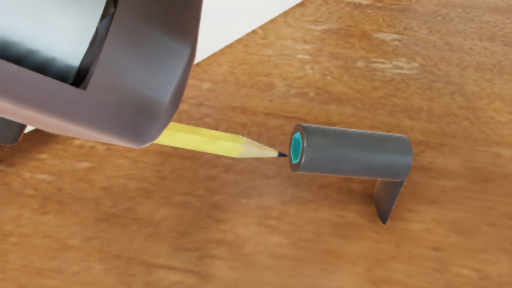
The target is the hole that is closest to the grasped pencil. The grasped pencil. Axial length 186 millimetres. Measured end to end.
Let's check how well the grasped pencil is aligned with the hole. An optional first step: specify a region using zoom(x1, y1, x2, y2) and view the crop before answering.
zoom(180, 90, 310, 220)
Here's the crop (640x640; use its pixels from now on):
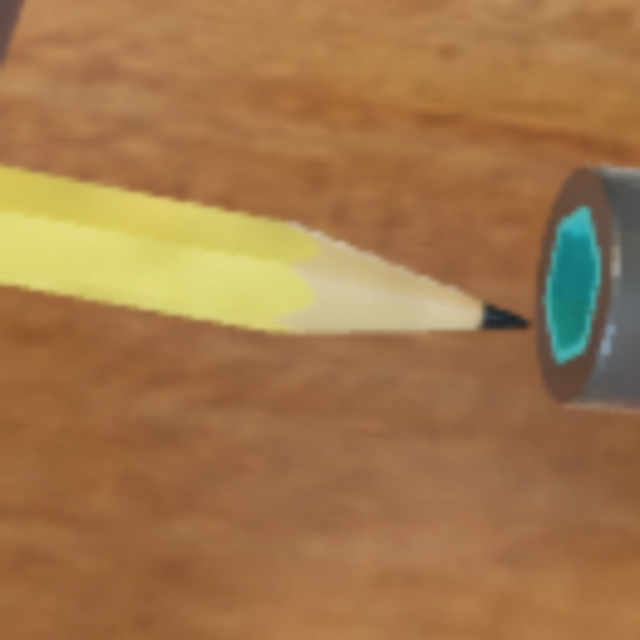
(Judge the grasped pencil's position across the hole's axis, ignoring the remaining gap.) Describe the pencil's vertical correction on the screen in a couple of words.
Move it up
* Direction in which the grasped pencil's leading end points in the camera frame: [0.91, 0.18, 0.37]
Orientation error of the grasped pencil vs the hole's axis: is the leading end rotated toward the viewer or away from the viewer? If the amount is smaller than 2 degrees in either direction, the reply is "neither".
Away
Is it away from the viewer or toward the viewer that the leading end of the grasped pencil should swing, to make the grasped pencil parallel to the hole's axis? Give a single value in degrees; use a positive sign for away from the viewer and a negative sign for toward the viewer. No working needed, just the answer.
-8
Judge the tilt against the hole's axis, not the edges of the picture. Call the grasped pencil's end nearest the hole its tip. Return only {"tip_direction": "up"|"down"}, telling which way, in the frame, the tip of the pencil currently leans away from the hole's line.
{"tip_direction": "down"}
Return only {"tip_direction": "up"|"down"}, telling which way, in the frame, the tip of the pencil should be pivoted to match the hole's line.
{"tip_direction": "up"}
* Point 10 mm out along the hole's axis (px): [437, 272]
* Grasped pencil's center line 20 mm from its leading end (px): [271, 275]
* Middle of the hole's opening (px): [571, 285]
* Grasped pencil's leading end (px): [531, 325]
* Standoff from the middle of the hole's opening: 2.9 mm
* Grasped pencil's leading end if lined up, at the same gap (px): [533, 281]
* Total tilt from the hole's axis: 10 degrees
